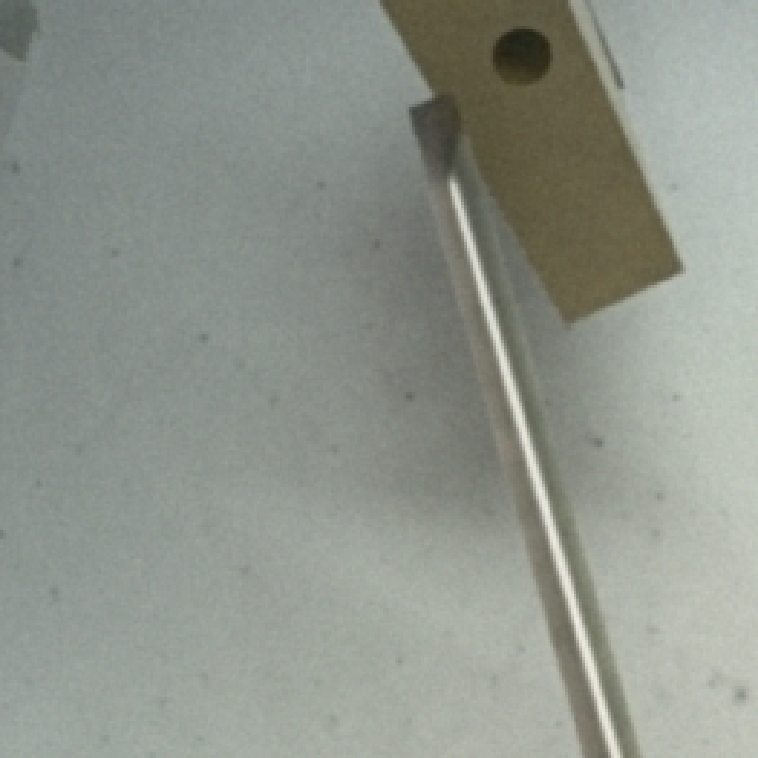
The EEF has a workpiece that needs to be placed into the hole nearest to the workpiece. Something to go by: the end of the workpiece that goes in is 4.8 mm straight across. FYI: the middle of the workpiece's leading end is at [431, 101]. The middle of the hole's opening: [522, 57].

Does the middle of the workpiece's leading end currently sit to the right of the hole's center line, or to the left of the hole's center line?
left

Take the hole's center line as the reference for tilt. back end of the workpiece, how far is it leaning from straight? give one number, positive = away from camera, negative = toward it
+15°

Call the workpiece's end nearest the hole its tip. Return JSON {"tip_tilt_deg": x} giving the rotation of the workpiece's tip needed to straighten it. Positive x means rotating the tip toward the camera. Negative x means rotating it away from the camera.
{"tip_tilt_deg": -15}

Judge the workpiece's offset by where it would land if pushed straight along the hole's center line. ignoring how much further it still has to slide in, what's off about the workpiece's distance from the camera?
it's too close

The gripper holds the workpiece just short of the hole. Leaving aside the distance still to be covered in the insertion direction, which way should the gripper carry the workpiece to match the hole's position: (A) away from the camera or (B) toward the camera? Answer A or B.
A
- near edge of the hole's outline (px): [514, 28]
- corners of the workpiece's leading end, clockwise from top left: [406, 105], [450, 87], [456, 96], [412, 114]
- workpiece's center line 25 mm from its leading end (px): [503, 362]
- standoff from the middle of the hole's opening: 6.1 mm
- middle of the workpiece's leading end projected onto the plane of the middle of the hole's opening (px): [417, 54]
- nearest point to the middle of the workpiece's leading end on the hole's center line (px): [537, 103]
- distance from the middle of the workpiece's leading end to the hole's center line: 9.6 mm
